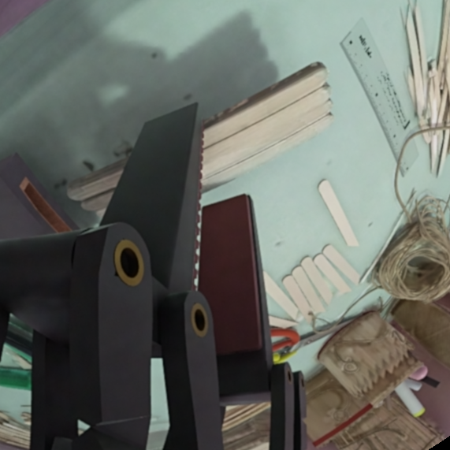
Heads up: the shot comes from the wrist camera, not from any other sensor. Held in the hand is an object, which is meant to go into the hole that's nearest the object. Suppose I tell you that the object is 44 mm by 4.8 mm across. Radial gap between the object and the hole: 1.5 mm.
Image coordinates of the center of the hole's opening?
[60, 226]
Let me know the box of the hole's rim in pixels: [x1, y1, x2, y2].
[24, 183, 93, 260]
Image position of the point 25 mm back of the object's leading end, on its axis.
[139, 192]
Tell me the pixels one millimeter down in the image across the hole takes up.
2.3
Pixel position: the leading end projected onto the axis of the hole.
[81, 219]
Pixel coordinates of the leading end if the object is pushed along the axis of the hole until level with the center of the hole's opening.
[73, 217]
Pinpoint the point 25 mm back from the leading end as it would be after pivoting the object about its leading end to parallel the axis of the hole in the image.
[139, 191]
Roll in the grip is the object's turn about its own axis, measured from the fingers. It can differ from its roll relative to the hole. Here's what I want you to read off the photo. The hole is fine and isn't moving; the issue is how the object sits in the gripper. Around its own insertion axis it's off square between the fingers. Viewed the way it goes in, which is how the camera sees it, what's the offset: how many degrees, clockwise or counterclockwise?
20 degrees counterclockwise
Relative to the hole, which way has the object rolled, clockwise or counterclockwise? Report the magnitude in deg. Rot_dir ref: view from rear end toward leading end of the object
24° counterclockwise
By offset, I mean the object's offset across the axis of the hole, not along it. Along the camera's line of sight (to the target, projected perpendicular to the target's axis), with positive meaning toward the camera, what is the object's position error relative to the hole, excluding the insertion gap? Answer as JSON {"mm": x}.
{"mm": -12.8}
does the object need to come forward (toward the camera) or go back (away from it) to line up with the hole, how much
forward, 12.8 mm
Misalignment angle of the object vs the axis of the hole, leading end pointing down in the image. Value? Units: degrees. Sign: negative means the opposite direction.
-1
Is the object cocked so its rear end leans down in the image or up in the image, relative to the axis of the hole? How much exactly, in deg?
1° down
